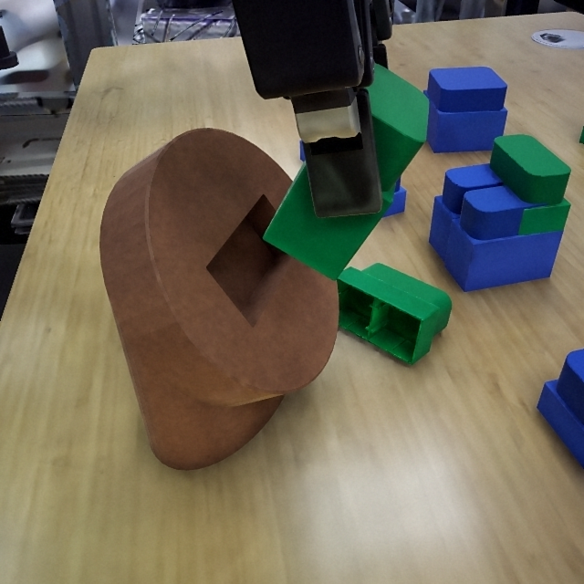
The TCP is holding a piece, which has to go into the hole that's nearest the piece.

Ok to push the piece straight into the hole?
No. Tilt the piece's tail end 28.4° down in the image and 2.1° away from the camera, pivoting on its leading end. Turn it 2.1° clockwise, as seen from its tail end. Shift the piece 3 mm down in the image and 11 mm away from the camera. Then guide it straight in.
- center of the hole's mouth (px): (258, 256)
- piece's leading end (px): (314, 222)
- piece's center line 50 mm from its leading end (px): (382, 118)
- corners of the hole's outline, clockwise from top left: (263, 193), (301, 247), (253, 328), (205, 267)
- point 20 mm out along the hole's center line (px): (291, 241)
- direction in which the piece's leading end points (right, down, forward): [-0.46, 0.68, 0.57]
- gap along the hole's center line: 41 mm
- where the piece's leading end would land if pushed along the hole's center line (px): (241, 255)
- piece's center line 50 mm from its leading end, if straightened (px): (424, 172)
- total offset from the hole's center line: 12 mm
